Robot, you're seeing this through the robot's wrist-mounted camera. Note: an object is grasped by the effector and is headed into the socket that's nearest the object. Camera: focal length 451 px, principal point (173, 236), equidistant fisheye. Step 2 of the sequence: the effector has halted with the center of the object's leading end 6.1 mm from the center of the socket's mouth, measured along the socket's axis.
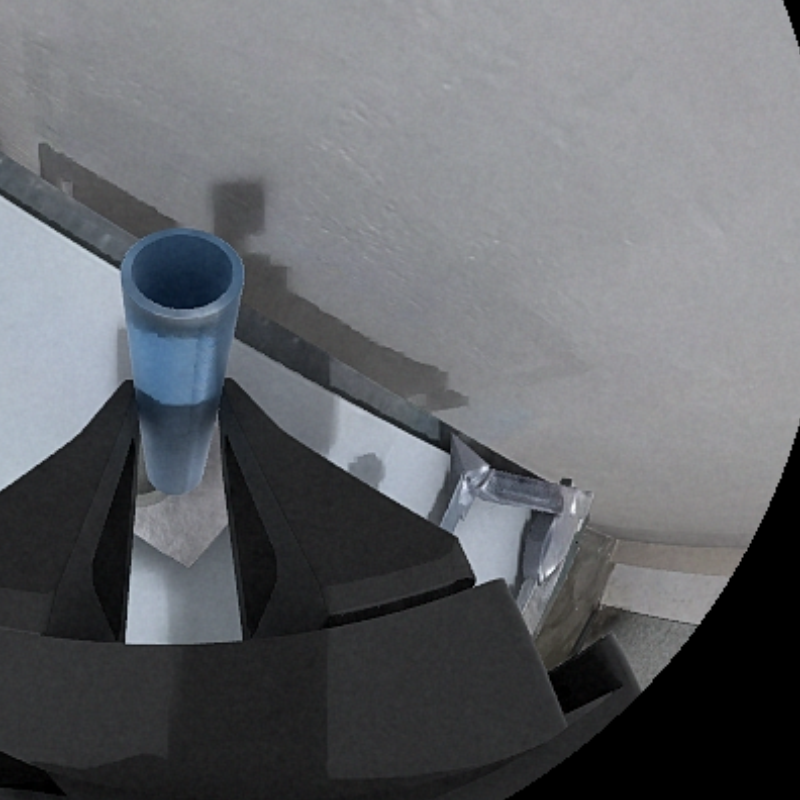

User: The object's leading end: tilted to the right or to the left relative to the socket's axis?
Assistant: Right
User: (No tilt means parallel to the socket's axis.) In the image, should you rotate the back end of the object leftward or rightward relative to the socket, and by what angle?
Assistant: Rightward, 3°
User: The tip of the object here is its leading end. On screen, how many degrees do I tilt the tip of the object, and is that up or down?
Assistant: 27°, up
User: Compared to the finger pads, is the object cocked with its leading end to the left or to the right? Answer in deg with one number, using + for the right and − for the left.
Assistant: -1
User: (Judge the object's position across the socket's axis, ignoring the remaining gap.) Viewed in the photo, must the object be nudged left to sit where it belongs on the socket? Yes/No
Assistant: Yes
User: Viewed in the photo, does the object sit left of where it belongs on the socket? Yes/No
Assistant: No
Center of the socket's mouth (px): (138, 468)
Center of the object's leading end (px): (175, 468)
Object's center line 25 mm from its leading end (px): (175, 447)
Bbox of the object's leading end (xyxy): [146, 443, 203, 495]
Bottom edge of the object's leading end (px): (175, 495)
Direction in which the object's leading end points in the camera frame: [-0.01, 0.73, 0.68]
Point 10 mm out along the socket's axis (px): (138, 472)
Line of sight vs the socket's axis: 9 degrees
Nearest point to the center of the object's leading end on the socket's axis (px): (138, 470)
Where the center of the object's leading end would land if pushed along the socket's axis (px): (174, 466)
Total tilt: 27 degrees
